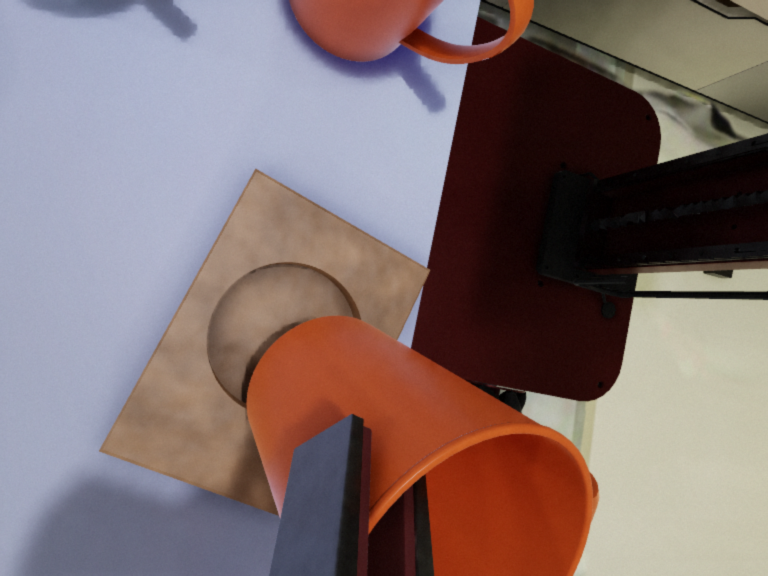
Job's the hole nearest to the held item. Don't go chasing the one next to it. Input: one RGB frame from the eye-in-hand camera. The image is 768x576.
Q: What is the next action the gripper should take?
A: Tilt the held item's tail end 8.2° to the left and 15.5° toward the top of the picture, pivoting on its leading end. Shift the held item 13.0 mm to the left and 20.4 mm toward the top of the picture. Then slide it straight in.
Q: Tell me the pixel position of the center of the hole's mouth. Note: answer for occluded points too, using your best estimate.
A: [289, 339]
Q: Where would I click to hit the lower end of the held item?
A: [326, 390]
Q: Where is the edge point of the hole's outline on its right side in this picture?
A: [363, 337]
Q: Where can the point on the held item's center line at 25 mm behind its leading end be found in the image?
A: [349, 418]
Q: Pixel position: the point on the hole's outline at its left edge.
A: [206, 342]
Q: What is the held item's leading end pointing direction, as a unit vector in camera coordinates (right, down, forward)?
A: [-0.46, -0.26, 0.85]
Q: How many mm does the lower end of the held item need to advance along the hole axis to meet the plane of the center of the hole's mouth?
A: Unclear when looking along the axis: roughly 3 to 27 mm. A side view would help.
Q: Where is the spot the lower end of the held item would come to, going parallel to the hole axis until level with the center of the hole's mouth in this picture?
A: [317, 382]
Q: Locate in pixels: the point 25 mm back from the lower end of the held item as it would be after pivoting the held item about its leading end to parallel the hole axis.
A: [340, 402]
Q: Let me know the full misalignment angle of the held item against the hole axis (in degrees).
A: 17.7
